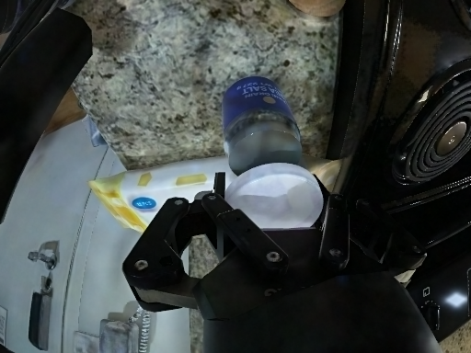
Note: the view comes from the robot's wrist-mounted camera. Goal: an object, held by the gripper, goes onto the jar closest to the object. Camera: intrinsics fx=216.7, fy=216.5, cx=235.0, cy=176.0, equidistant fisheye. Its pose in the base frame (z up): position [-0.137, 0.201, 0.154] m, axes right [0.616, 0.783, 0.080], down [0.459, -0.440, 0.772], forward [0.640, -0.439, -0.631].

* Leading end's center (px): (271,202)
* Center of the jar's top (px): (266,159)
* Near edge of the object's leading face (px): (262,163)
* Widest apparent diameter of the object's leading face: 98 px
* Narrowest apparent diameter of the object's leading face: 67 px
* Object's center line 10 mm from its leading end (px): (274,213)
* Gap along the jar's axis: 39 mm
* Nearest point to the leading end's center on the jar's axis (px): (275,201)
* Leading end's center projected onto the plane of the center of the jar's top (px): (262,159)
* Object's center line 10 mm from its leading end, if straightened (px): (274,215)
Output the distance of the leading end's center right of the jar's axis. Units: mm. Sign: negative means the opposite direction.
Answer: -3
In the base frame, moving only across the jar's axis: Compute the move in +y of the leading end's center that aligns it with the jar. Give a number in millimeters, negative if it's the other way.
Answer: 3
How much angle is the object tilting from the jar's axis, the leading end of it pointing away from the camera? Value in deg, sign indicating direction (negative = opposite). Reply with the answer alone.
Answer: 12
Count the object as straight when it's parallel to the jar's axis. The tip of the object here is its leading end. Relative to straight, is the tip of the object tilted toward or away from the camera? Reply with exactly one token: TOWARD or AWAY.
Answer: AWAY
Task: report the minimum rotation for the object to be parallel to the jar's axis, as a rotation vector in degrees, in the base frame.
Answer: [4, 11, 0]
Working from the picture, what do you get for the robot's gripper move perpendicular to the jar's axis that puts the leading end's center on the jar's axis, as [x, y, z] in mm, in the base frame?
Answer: [1.1, 2.5, 0.0]
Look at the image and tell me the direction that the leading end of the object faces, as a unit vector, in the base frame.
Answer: [0.19, -0.08, -0.98]
